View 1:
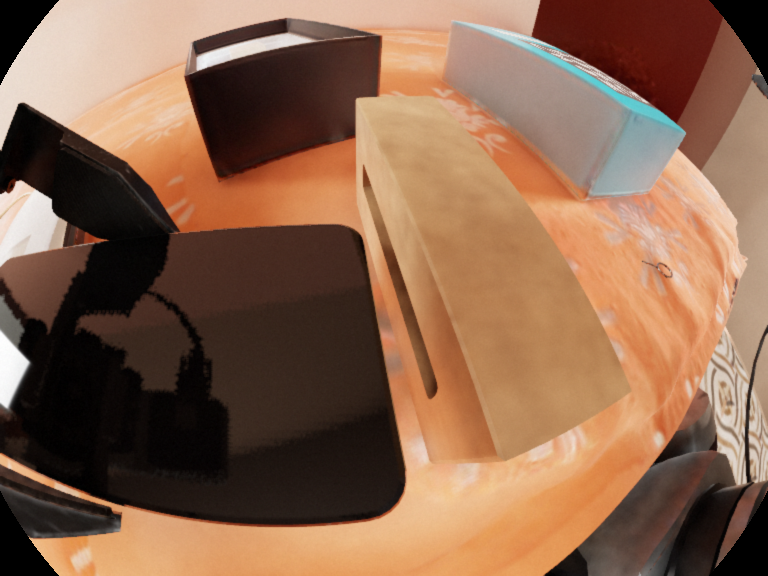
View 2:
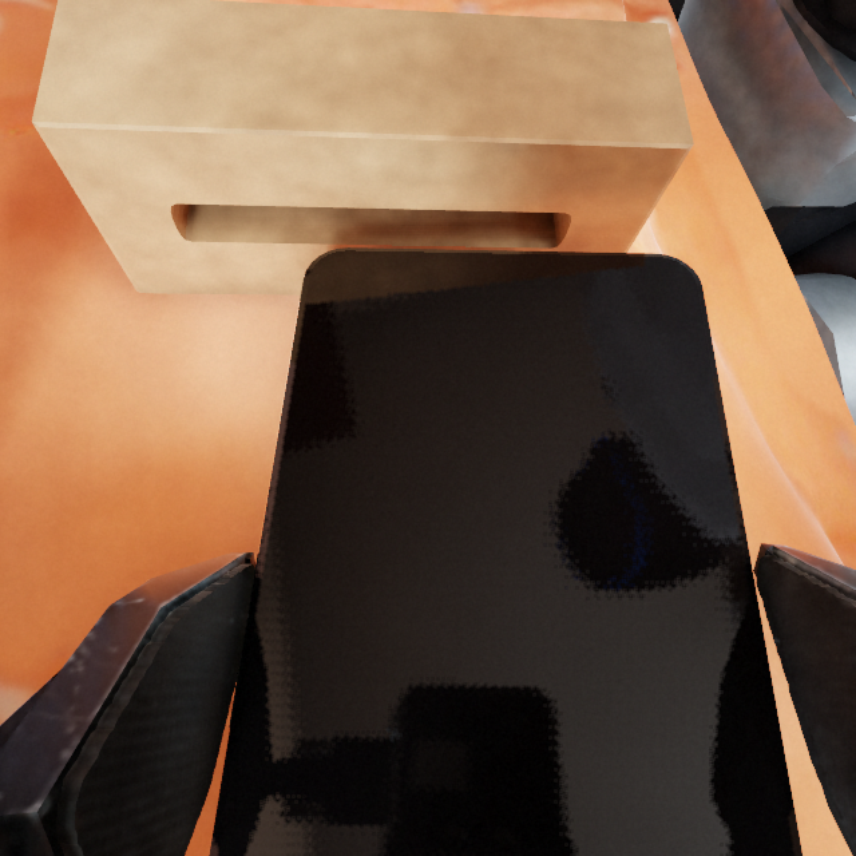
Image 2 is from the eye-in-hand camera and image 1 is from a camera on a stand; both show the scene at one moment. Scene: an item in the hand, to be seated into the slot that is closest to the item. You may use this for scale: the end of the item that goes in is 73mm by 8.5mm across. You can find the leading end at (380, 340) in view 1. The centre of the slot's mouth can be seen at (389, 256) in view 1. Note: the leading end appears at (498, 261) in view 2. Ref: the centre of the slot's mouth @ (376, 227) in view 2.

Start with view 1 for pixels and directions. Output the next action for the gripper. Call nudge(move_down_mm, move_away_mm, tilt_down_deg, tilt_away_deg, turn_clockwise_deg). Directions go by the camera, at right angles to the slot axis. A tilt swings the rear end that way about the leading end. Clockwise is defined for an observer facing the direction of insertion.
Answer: nudge(-19.3, 13.0, 7, 2, 6)
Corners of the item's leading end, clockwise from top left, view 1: (363, 228), (414, 495), (405, 496), (361, 249)
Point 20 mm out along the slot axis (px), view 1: (314, 269)
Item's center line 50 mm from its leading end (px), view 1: (164, 347)
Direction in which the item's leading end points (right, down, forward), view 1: [0.98, -0.04, 0.20]
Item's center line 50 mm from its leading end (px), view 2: (499, 510)
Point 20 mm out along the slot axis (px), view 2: (377, 318)
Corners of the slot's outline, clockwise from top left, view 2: (165, 203), (575, 213), (559, 248), (182, 241)
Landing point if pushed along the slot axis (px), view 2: (495, 225)
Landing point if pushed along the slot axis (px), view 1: (415, 333)
